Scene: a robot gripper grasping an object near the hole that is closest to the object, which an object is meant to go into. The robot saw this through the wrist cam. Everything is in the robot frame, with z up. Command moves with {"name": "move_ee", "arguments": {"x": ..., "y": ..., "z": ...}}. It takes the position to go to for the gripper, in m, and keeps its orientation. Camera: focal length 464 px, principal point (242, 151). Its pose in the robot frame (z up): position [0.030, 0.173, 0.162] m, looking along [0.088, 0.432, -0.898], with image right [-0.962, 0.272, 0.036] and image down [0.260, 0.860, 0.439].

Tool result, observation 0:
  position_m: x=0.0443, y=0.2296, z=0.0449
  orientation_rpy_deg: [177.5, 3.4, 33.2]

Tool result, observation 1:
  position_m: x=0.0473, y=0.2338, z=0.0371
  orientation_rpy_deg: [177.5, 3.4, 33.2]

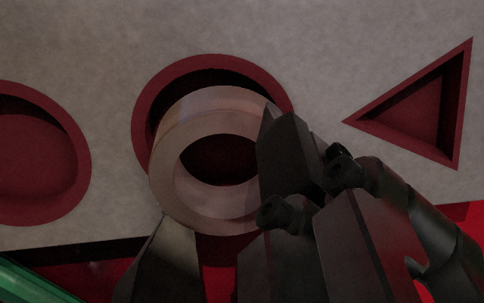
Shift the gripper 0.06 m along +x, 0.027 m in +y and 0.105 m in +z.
{"name": "move_ee", "arguments": {"x": 0.1073, "y": 0.2608, "z": 0.1421}}

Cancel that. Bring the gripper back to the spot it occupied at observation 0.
{"name": "move_ee", "arguments": {"x": 0.0443, "y": 0.2296, "z": 0.0449}}

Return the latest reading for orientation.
[177.5, 3.4, 33.2]
